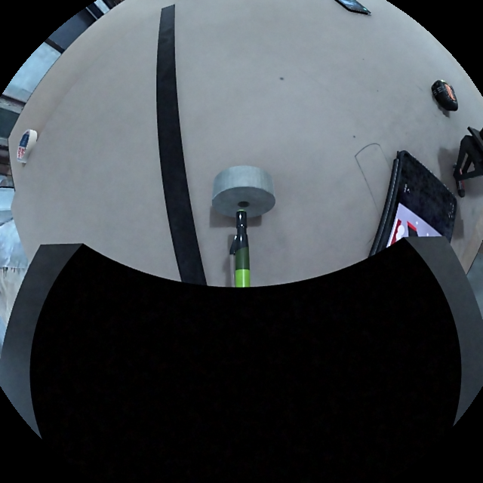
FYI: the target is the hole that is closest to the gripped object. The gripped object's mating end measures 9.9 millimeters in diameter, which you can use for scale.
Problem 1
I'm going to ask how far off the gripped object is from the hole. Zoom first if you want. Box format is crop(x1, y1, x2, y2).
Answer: crop(200, 170, 300, 270)
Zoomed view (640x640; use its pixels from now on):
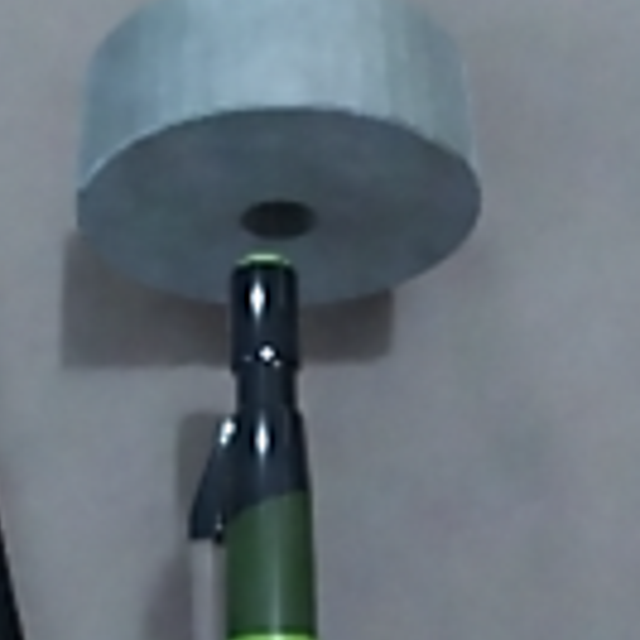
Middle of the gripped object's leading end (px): (263, 264)
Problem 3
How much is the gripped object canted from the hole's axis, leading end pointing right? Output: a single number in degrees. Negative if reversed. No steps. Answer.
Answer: 0
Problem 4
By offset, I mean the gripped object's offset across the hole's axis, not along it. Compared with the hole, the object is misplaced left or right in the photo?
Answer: Left
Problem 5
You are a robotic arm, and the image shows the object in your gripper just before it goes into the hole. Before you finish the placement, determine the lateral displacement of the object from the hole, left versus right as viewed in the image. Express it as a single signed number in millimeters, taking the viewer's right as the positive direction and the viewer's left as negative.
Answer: -2.3 mm
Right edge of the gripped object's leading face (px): (292, 263)
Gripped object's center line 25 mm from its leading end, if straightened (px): (266, 436)
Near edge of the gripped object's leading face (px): (262, 250)
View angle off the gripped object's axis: 62 degrees
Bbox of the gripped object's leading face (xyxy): [233, 250, 292, 277]
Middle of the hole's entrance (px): (279, 220)
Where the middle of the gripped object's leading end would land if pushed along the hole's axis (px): (262, 220)
